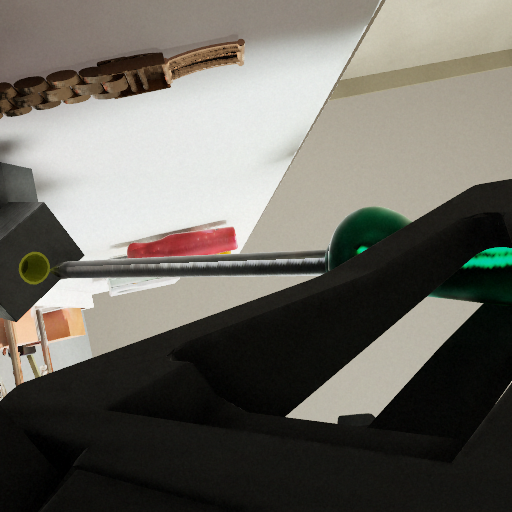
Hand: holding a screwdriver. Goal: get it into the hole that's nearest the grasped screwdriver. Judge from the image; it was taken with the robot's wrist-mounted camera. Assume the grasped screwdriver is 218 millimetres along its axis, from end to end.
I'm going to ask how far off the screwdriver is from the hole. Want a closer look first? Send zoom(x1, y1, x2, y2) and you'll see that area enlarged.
zoom(0, 220, 110, 330)
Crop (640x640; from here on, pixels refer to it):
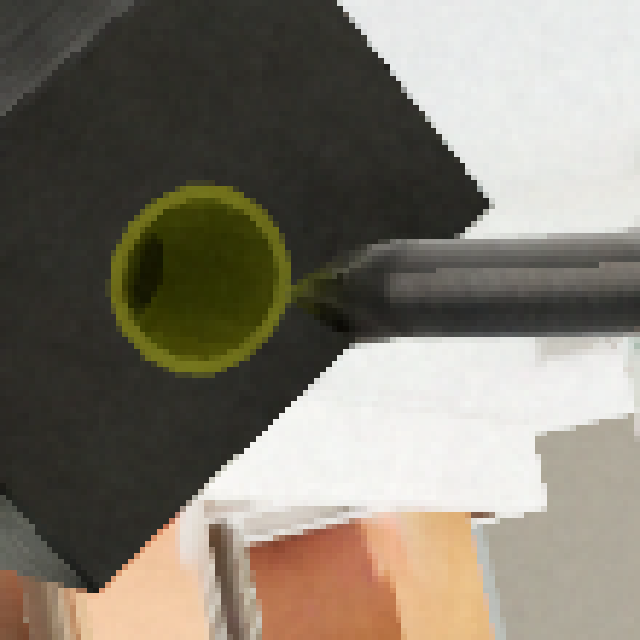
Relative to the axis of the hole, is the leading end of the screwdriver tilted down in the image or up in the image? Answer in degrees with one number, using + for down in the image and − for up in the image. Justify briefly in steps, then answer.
Leading end at (290,293)
30 mm back along its center line: (569,285)
If it were straight, that would be at (581,337)
The difference has a component of 49.4 px up in the image
At about 19.26 px/mm, that's 49.4 / 19.26 = 2.6 mm
Its rear end leans asin(2.6 / 30) = 5° that way, so its leading end points down in the image
Final answer: 5
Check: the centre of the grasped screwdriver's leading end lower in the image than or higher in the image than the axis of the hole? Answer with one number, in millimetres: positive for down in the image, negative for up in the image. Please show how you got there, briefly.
Leading end at (290,293), hole at (201,279)
Gap along the axis ≈ 10.6 mm
Pushed straight in, it lands at (201,280)
Its miss has a component of 0.7 px down in the image
Scale that way ≈ 16.73 px/mm
Offset = 0.7 / 16.73 = 0.0 mm
Final answer: 0.0
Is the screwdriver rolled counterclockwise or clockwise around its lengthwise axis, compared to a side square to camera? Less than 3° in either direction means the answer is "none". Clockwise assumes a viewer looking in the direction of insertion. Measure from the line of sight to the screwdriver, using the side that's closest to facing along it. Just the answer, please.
Counterclockwise
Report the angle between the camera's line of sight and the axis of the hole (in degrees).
28
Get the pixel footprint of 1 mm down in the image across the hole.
16.7
